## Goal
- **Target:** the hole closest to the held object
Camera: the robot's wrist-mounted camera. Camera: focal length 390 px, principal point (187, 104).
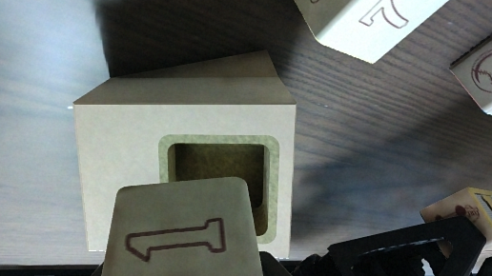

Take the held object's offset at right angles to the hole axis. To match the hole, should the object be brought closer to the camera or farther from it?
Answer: Farther
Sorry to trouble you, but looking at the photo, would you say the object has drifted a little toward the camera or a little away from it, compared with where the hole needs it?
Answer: toward
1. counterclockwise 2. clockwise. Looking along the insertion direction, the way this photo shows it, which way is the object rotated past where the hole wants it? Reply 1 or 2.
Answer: 1
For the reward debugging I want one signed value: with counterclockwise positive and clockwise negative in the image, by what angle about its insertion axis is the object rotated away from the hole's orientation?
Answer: 5°
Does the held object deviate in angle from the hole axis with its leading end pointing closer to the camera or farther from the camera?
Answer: closer
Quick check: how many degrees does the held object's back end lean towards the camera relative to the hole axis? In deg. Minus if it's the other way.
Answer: -20
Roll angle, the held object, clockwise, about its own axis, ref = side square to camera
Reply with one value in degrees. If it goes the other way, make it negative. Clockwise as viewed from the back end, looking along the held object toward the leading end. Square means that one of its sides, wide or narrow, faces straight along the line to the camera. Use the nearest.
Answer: -6
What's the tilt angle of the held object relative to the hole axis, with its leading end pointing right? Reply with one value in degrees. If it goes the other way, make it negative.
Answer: -7
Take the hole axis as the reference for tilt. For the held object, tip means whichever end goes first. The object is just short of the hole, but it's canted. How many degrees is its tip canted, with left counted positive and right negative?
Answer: +7°
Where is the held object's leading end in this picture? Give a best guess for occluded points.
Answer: (187, 222)
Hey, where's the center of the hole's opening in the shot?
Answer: (218, 190)
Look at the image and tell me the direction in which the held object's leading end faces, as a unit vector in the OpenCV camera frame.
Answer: [-0.01, -0.58, 0.81]
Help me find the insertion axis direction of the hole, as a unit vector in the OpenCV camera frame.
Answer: [0.09, -0.25, 0.96]
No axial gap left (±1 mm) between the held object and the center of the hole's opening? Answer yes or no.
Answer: no
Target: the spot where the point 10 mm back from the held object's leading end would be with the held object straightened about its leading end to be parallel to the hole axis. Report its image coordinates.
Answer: (183, 247)
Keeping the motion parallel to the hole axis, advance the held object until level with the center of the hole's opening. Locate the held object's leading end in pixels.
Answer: (196, 171)
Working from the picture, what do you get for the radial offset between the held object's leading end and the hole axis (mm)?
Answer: 9.6 mm
